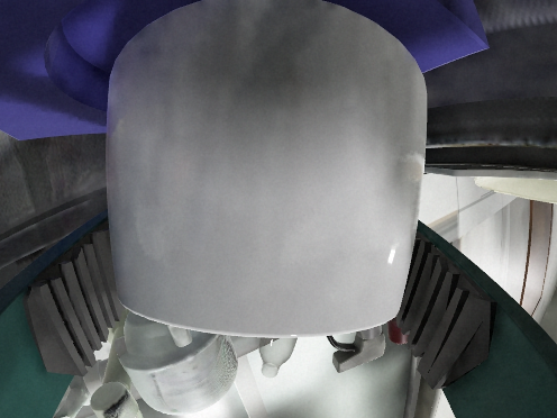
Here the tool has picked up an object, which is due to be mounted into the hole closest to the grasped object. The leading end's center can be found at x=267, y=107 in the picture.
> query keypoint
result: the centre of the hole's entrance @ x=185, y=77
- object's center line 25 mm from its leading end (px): x=263, y=196
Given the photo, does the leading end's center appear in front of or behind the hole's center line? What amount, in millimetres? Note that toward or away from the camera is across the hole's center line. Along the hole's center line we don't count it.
8 mm in front
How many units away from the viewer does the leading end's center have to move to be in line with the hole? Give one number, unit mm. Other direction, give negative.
+8
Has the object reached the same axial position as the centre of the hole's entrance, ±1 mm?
no
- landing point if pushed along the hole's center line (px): x=268, y=69
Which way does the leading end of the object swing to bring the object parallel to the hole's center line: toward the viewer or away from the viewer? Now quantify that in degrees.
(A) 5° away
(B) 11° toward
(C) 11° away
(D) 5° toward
D
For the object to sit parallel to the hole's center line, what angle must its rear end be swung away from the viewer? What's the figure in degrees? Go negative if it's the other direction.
+5
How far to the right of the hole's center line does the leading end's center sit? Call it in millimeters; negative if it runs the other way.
+24
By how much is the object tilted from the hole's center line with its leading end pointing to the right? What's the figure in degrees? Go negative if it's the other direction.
+1
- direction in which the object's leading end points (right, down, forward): [0.05, -1.00, -0.08]
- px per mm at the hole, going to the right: 3.3
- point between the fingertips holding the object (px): x=261, y=245
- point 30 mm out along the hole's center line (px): x=176, y=171
